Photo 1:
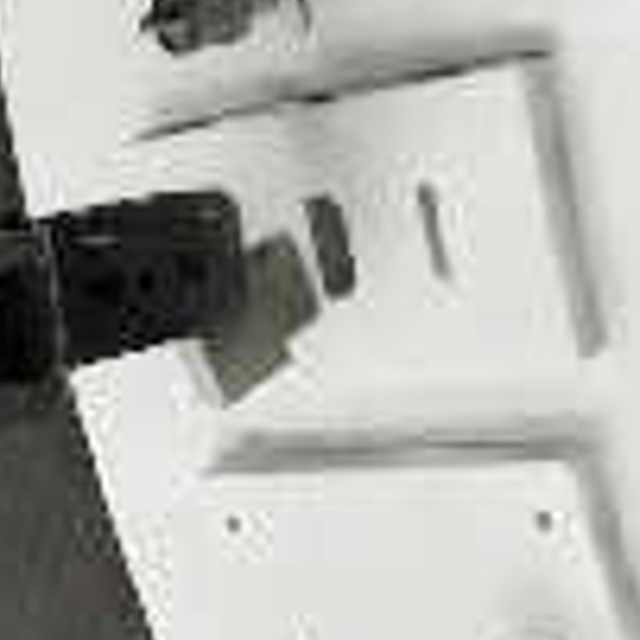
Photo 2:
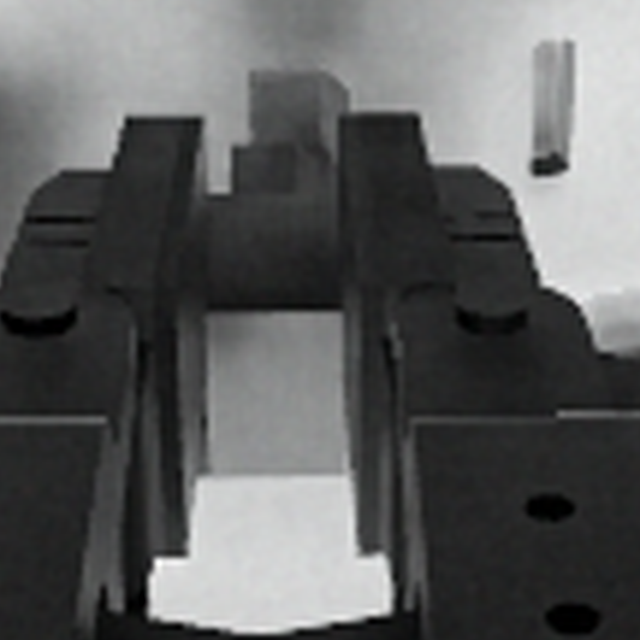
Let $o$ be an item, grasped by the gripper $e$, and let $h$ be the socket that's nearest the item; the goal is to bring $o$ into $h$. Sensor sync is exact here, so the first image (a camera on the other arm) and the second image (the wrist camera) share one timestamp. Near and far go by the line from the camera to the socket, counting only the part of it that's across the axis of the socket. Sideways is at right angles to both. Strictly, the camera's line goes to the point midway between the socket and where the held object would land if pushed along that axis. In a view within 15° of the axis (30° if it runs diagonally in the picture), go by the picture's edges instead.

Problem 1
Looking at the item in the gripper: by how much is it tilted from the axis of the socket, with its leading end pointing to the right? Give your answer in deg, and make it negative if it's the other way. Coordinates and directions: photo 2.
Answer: 16
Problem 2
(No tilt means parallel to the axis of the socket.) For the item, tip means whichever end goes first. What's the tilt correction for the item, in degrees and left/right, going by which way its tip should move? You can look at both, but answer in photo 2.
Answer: 16° left
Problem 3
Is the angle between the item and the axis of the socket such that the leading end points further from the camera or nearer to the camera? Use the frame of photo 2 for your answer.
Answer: Nearer
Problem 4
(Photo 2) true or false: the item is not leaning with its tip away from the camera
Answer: true
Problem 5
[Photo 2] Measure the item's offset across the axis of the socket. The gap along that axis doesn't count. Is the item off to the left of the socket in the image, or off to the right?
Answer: It's off to the left.
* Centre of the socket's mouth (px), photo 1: [332, 246]
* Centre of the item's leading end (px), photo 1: [298, 275]
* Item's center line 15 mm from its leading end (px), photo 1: [236, 317]
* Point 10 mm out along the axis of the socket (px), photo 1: [295, 263]
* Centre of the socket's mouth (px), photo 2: [301, 147]
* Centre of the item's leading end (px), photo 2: [276, 209]
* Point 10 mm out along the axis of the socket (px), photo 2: [327, 196]
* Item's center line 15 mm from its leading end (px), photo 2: [276, 313]
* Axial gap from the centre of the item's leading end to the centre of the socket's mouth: 6.2 mm
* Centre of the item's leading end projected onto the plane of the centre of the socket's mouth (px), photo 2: [261, 178]
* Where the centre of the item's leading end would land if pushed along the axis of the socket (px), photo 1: [321, 264]
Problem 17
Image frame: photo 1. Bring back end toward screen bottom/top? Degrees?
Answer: Toward screen top, 6°
